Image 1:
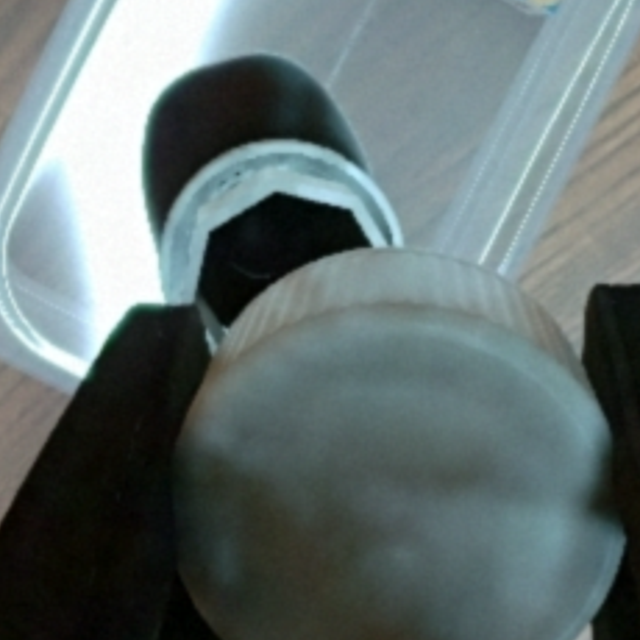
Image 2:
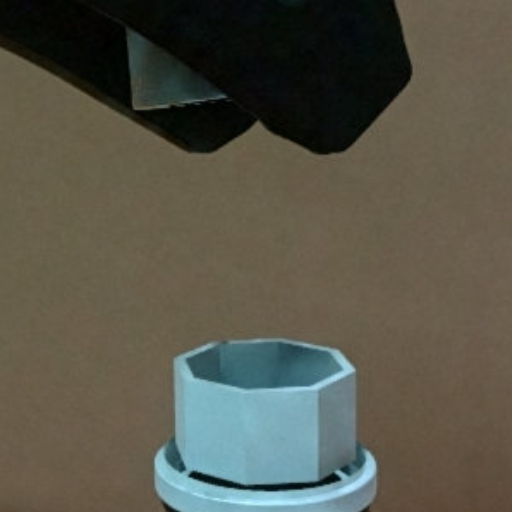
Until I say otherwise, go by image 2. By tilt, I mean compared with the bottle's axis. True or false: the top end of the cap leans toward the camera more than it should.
False
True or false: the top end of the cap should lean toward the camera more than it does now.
True
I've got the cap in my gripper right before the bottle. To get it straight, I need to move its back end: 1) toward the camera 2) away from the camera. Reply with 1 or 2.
1
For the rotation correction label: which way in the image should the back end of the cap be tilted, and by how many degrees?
Right, 6°
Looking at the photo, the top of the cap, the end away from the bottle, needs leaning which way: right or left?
right
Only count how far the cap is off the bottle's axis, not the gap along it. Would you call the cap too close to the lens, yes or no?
Yes
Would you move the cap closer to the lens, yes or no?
No
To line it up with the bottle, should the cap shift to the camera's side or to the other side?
the other side
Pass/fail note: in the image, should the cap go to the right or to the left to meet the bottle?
To the right
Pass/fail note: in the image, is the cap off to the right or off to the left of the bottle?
Off to the left
